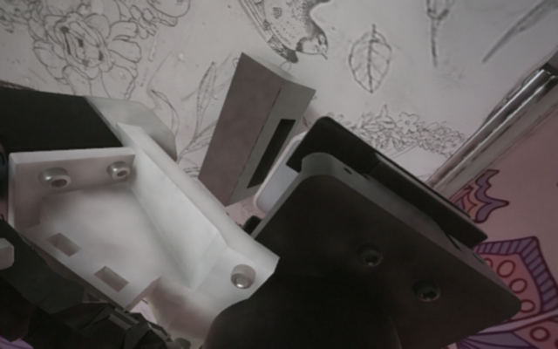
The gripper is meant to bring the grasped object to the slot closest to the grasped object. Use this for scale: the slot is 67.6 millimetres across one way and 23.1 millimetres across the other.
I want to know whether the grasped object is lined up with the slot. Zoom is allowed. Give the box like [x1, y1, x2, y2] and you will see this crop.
[150, 30, 350, 230]
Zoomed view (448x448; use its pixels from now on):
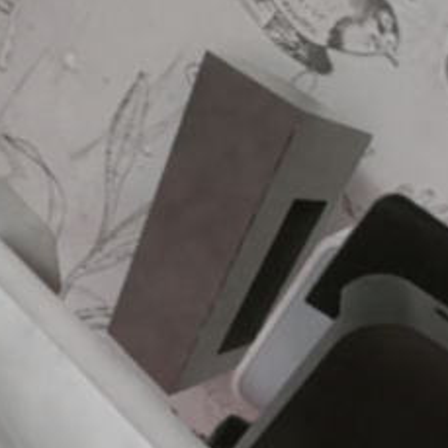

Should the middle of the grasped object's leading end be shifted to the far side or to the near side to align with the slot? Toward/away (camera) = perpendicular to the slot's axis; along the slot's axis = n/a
Far side

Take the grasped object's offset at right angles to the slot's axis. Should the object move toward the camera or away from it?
away

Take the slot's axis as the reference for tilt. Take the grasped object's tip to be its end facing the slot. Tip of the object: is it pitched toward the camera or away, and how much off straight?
Toward, 13°

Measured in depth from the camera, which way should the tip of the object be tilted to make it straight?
Away from the camera

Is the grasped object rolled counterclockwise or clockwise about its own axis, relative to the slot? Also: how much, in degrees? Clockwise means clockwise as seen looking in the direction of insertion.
1 degree clockwise

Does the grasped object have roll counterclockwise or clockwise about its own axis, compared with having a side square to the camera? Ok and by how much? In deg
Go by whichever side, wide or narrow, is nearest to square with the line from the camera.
26 degrees counterclockwise
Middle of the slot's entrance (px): (270, 281)
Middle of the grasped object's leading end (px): (284, 306)
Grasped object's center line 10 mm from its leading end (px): (308, 325)
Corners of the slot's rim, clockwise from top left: (294, 198), (328, 200), (252, 343), (215, 356)
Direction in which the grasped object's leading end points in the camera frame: [-0.78, -0.61, 0.12]
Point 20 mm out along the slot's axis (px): (310, 313)
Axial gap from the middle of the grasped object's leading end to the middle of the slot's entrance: 18.0 mm
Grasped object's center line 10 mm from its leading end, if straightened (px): (306, 325)
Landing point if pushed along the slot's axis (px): (245, 274)
